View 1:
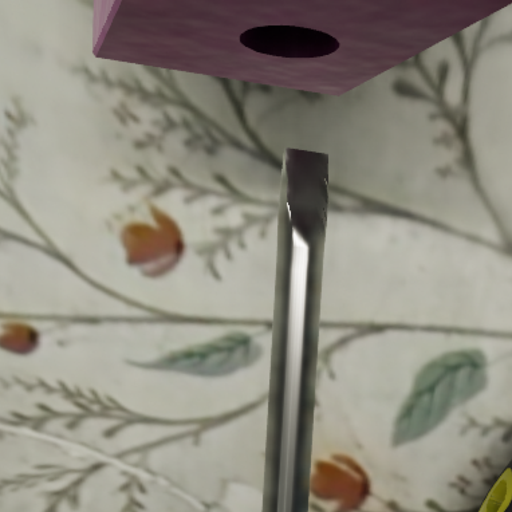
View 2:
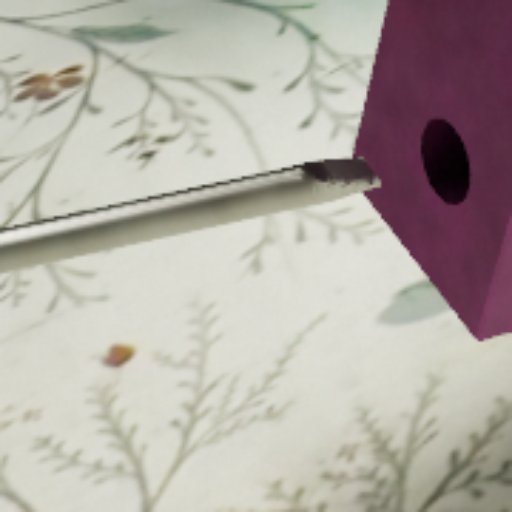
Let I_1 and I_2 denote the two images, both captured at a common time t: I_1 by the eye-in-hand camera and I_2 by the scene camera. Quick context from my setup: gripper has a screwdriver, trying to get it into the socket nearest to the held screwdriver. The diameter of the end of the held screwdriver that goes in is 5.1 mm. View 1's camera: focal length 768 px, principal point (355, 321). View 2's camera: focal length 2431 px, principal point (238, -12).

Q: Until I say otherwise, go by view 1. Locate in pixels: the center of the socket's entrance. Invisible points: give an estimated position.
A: (289, 42)
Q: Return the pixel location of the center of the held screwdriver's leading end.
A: (306, 151)
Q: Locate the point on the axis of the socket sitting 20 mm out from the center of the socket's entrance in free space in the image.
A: (283, 234)
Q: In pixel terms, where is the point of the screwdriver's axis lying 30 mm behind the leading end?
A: (289, 442)
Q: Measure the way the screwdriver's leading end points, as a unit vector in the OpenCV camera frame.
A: [0.06, -1.00, -0.02]
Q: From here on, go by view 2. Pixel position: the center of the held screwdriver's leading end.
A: (370, 171)
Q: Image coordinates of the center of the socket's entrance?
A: (445, 161)
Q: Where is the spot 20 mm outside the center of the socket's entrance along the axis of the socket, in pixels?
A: (297, 197)
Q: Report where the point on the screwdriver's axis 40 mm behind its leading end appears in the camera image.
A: (48, 241)
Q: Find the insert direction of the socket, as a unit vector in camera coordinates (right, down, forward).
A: [0.88, -0.17, 0.45]
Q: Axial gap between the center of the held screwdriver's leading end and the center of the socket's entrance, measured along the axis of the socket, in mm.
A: 11.6 mm
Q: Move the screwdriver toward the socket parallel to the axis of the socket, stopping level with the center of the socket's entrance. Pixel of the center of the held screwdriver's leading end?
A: (455, 150)
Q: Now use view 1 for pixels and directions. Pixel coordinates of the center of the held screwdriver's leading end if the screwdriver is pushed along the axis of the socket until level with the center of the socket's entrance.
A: (310, 37)
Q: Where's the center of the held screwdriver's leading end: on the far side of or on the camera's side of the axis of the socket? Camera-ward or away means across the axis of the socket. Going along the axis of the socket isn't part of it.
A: Camera's side
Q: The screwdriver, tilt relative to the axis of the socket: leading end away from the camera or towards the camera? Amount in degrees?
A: Away, 1°
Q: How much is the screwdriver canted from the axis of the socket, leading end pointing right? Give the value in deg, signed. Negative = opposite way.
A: 1
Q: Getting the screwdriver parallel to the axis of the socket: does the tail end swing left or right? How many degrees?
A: Right, 1°
